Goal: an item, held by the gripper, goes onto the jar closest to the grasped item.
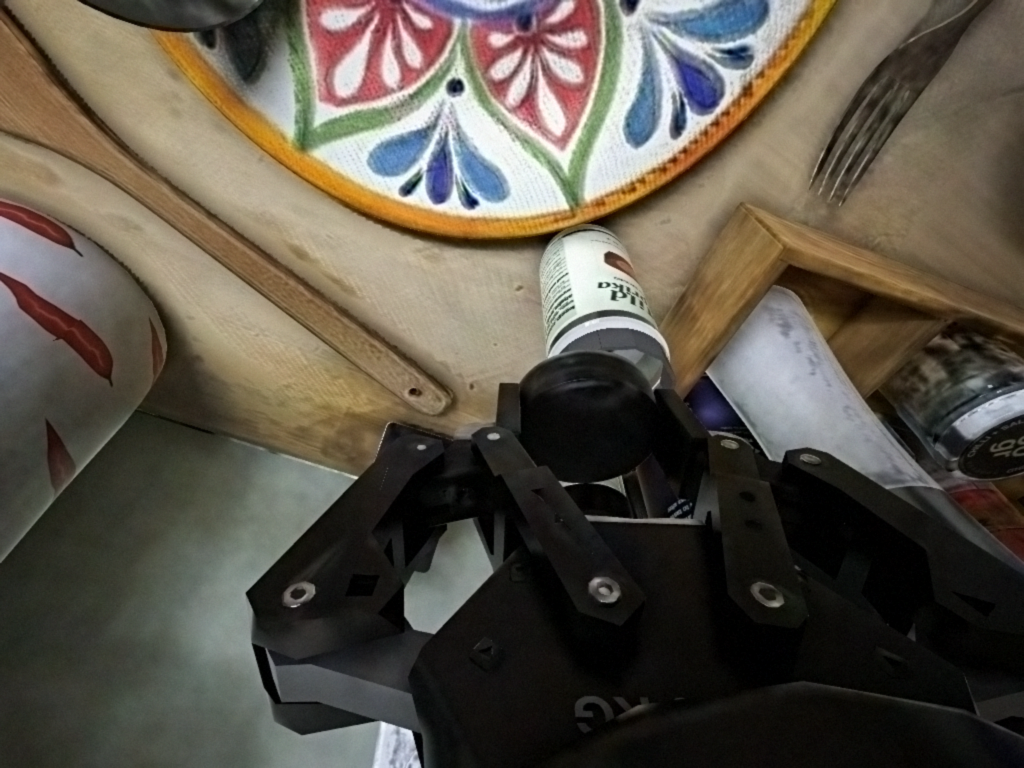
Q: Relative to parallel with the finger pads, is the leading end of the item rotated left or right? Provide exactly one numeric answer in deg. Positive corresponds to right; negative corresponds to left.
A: 0.2
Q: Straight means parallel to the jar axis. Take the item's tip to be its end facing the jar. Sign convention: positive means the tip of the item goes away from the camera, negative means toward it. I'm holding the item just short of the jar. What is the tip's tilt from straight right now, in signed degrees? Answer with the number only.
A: 2.4
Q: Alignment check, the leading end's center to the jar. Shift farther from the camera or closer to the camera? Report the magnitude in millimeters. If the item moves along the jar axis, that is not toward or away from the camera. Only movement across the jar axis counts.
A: closer, 0.2 mm
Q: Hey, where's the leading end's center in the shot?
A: (582, 406)
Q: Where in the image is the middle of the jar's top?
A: (613, 395)
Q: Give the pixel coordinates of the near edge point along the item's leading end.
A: (568, 350)
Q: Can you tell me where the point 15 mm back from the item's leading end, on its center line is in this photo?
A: (586, 434)
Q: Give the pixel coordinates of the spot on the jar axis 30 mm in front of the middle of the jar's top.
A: (629, 457)
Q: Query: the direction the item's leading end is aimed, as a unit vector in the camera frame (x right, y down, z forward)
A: [0.01, -0.62, 0.78]
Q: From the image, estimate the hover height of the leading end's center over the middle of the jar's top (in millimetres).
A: 2.5 mm
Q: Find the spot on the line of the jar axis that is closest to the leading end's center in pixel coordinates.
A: (614, 399)
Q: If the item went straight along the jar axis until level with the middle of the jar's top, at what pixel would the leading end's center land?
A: (581, 401)
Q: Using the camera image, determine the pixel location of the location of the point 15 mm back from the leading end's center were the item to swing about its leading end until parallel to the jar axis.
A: (587, 436)
